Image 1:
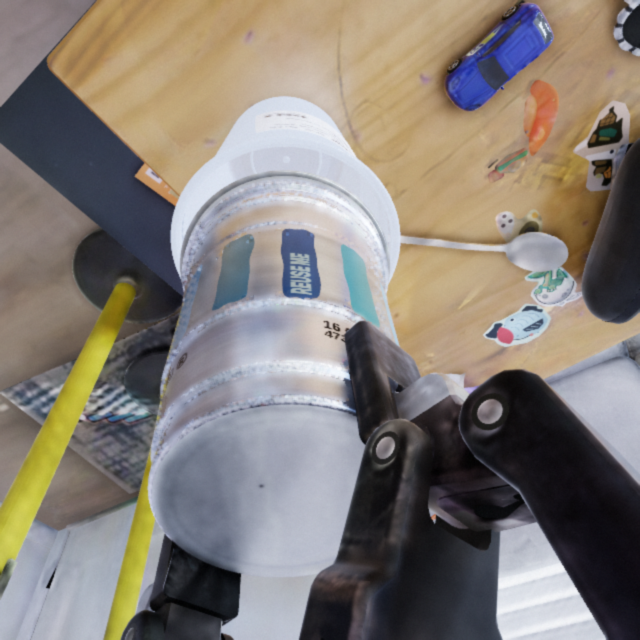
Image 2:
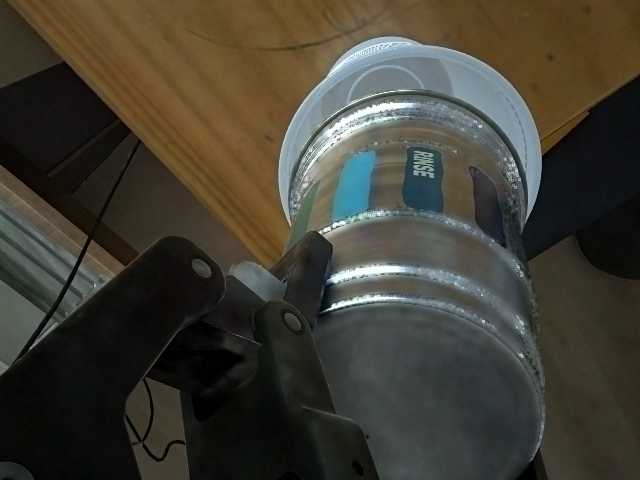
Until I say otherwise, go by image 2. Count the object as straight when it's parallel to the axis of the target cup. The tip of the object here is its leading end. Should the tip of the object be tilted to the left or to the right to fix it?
The tip should be tilted to the left.
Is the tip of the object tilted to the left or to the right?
The tip is tilted to the right.
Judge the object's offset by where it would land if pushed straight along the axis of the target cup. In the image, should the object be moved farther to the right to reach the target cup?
Yes
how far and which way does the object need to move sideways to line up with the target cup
4.4 mm right
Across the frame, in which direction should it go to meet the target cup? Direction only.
right
